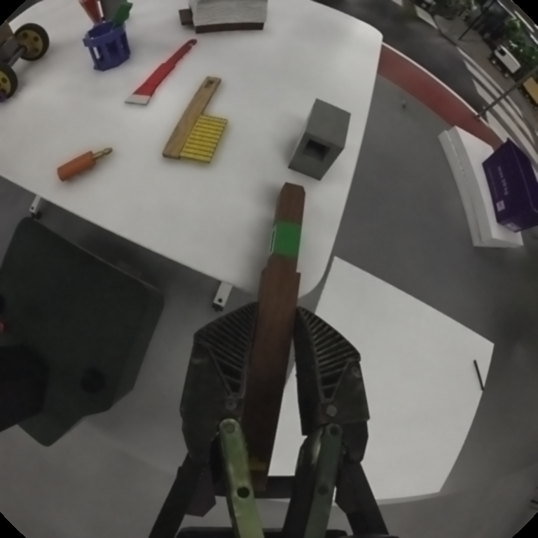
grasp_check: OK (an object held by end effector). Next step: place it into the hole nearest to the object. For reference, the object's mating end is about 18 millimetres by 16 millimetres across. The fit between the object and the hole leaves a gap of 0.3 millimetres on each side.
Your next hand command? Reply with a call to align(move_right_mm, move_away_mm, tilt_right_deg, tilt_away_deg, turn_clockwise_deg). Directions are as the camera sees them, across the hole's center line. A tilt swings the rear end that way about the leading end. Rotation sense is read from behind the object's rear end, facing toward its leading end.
align(8.5, -7.8, -9, -2, 1)

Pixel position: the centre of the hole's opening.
(315, 150)

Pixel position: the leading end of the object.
(291, 188)

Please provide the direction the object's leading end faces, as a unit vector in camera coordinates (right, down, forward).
[0.15, -0.97, 0.20]

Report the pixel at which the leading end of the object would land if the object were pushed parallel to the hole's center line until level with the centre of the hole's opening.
(303, 153)

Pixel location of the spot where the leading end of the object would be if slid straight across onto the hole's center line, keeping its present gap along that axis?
(305, 186)
